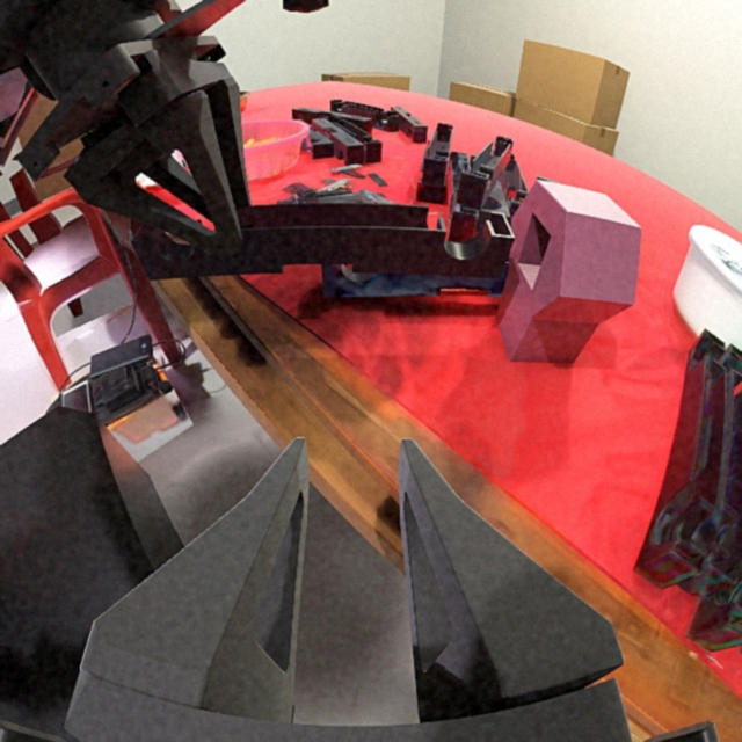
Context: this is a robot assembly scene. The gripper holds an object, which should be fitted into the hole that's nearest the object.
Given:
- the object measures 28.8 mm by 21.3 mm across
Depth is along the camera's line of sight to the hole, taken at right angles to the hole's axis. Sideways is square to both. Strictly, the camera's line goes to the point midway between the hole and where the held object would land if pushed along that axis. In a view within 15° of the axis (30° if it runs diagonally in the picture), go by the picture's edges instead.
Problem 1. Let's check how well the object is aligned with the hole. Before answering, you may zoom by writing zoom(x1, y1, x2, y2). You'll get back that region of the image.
zoom(260, 120, 560, 420)
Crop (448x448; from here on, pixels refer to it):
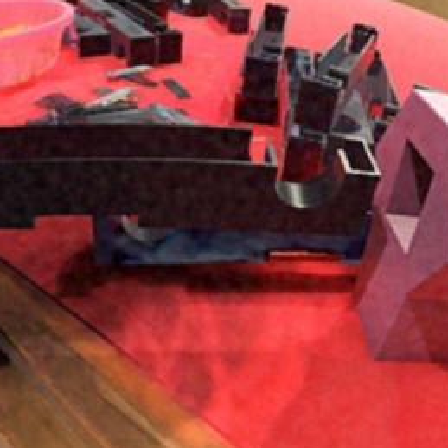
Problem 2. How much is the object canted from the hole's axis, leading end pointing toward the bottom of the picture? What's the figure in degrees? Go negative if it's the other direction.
0
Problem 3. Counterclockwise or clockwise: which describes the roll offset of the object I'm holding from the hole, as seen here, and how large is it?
Clockwise, 9°.
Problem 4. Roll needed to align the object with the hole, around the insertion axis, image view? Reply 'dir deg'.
ccw 9
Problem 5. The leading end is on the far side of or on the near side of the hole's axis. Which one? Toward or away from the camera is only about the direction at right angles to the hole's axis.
Far side
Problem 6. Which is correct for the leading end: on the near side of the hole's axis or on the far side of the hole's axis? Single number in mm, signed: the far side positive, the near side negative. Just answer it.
+9
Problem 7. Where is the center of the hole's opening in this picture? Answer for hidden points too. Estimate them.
(407, 195)
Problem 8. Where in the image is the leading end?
(361, 188)
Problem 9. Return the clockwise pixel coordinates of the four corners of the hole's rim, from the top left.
(407, 137), (434, 172), (406, 254), (384, 213)
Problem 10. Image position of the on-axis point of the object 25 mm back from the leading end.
(294, 182)
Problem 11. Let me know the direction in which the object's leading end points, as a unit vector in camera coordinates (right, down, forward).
[1.00, 0.01, 0.05]
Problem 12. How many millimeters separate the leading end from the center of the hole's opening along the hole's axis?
14 mm
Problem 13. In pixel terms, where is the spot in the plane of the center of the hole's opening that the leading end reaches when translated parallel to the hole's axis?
(397, 192)
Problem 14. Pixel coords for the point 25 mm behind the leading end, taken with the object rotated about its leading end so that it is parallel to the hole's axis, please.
(293, 182)
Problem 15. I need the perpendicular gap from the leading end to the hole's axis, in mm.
9
